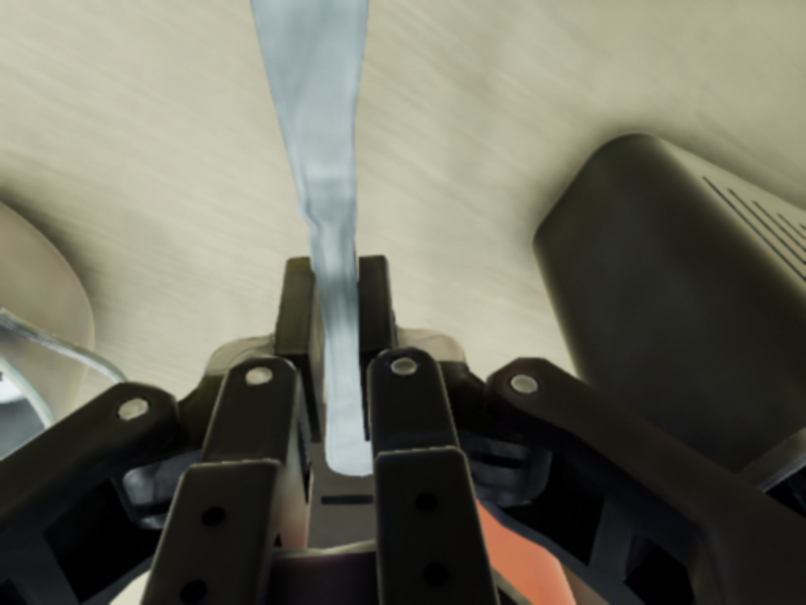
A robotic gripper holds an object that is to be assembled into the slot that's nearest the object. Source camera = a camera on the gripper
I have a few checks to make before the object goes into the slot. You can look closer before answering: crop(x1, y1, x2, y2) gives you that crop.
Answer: crop(190, 285, 510, 605)
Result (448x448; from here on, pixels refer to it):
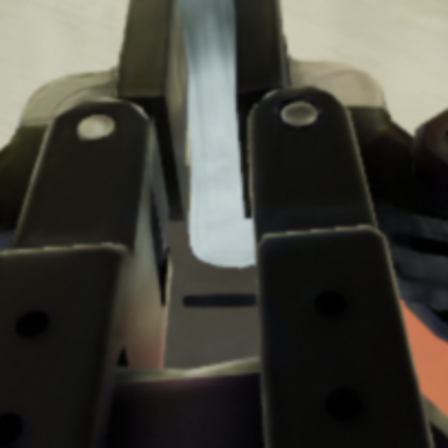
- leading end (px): (240, 262)
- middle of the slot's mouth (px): (223, 300)
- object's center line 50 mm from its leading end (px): (224, 134)
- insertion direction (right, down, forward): [-0.14, 0.74, 0.66]
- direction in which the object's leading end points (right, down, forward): [0.01, 0.69, 0.73]
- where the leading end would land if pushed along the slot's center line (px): (228, 328)
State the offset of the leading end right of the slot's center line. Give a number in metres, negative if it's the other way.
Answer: 0.002
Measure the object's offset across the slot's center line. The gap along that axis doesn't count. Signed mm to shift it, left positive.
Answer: 2 mm
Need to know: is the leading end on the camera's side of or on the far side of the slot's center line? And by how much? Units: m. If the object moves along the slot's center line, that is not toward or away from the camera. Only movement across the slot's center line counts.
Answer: camera's side, 0.007 m
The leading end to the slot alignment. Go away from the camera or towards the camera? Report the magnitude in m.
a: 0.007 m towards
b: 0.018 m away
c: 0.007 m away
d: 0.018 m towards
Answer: c
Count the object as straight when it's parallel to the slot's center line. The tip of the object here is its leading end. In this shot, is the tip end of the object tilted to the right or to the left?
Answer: It's tilted to the right.
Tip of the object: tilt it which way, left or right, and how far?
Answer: 8° to the left
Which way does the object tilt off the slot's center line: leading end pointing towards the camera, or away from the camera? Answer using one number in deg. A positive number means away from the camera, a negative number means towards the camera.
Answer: 6
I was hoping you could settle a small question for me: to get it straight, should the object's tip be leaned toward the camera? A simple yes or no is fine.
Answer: Yes
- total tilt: 10°
